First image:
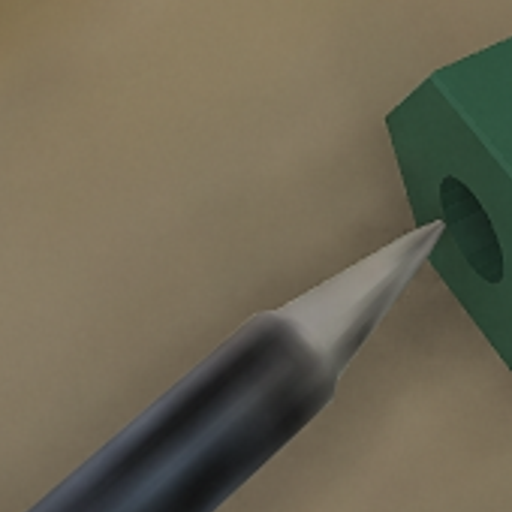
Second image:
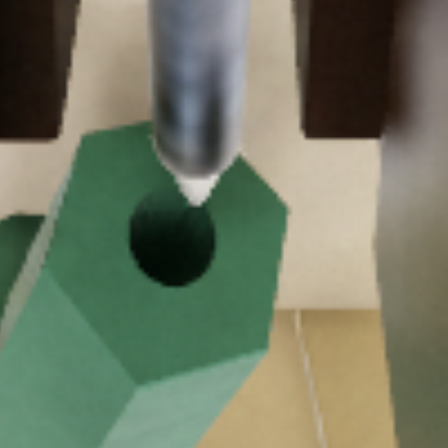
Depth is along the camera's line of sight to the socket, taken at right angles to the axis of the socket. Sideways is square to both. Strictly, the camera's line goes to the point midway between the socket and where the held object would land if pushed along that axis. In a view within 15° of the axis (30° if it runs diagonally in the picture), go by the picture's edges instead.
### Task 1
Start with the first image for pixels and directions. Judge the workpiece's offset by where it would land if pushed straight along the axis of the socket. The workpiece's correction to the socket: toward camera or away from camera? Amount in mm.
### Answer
Toward camera, 4.5 mm.
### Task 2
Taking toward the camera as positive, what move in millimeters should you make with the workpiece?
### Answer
4.5 mm
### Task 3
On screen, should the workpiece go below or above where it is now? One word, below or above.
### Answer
below
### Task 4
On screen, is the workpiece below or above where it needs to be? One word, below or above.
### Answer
above
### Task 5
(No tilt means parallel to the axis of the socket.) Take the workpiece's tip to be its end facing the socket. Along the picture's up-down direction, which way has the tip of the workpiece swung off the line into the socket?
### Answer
Upward
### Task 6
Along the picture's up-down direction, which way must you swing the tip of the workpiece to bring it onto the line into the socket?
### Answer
Downward
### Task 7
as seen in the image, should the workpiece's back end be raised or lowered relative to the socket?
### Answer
it should be raised.
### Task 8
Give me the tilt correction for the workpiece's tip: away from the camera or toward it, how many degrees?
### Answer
Toward the camera, 7°
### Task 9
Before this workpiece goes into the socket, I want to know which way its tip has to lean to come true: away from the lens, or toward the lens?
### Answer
Toward the lens
